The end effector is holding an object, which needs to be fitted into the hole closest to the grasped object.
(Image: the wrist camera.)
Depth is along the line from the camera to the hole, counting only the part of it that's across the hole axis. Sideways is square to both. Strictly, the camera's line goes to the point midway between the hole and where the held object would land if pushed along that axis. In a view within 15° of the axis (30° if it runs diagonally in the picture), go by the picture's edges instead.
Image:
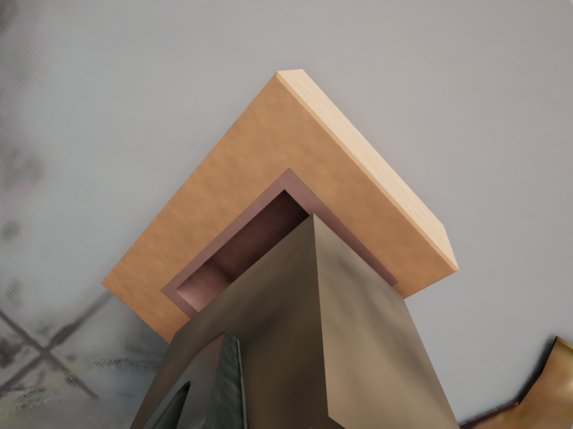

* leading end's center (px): (283, 315)
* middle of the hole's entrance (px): (263, 287)
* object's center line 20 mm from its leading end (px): (280, 356)
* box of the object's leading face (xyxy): [175, 212, 402, 391]
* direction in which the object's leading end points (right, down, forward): [0.04, -0.42, 0.91]
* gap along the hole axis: 10.5 mm
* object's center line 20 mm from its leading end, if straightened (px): (267, 354)
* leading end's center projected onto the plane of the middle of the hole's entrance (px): (290, 299)
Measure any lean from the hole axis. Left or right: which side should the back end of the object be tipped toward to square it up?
Left
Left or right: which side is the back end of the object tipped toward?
Right
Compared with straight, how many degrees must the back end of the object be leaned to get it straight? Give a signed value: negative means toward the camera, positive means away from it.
+5°
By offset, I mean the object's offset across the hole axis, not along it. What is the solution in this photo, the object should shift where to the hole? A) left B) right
A
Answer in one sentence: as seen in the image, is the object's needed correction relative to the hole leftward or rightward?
Its needed correction is leftward.
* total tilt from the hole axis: 13°
